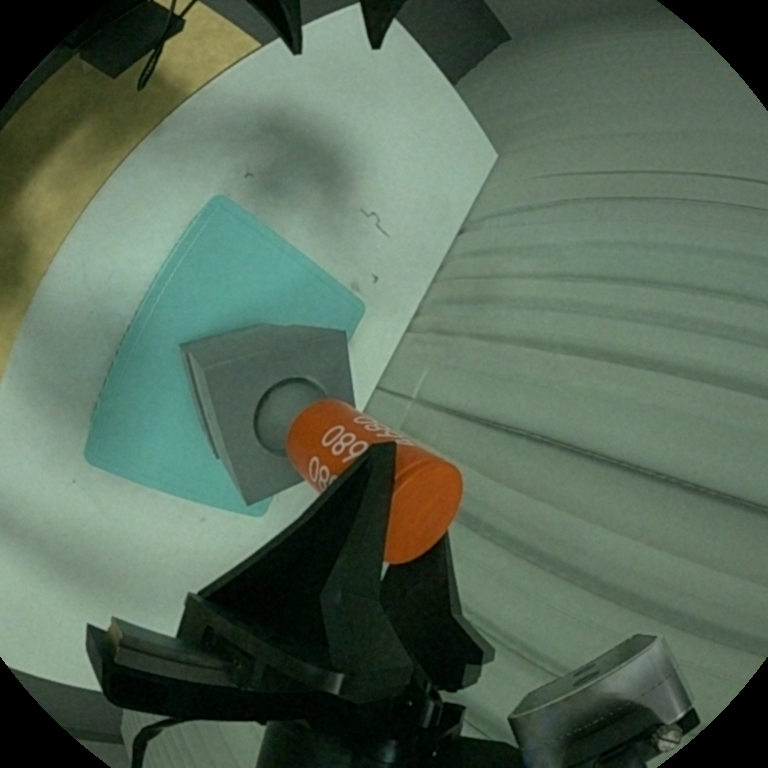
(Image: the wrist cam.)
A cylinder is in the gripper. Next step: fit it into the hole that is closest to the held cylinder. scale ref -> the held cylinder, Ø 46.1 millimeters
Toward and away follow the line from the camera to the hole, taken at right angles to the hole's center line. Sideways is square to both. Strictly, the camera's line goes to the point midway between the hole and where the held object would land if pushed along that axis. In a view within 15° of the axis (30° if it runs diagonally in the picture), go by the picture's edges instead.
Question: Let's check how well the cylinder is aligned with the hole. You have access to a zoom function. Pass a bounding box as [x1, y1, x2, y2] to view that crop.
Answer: [200, 270, 510, 580]
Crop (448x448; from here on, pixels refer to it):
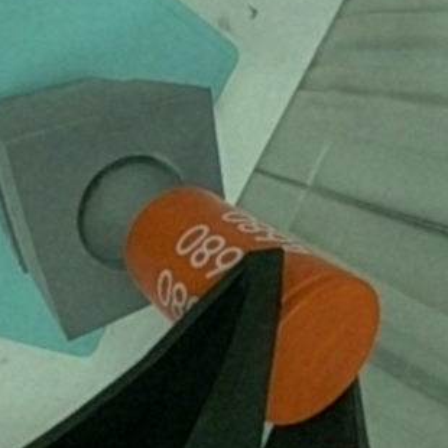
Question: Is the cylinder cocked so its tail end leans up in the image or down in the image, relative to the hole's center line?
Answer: down
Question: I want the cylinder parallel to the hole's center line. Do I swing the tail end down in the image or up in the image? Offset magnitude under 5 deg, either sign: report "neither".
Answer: neither
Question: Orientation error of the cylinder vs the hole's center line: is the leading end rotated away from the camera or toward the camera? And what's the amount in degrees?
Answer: 0 deg
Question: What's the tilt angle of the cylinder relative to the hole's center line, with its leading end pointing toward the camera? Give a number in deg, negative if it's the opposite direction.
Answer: 0
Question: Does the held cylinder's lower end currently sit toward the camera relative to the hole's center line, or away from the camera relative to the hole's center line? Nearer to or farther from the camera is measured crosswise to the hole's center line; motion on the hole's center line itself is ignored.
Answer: away
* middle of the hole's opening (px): (135, 215)
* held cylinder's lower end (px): (179, 243)
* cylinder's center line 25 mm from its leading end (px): (213, 271)
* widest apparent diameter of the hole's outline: 120 px
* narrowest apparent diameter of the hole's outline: 104 px
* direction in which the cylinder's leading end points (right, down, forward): [-0.60, -0.25, 0.76]
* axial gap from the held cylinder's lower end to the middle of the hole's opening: 25.9 mm
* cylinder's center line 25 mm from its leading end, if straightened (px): (216, 268)
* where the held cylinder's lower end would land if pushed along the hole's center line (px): (150, 223)
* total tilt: 4 deg
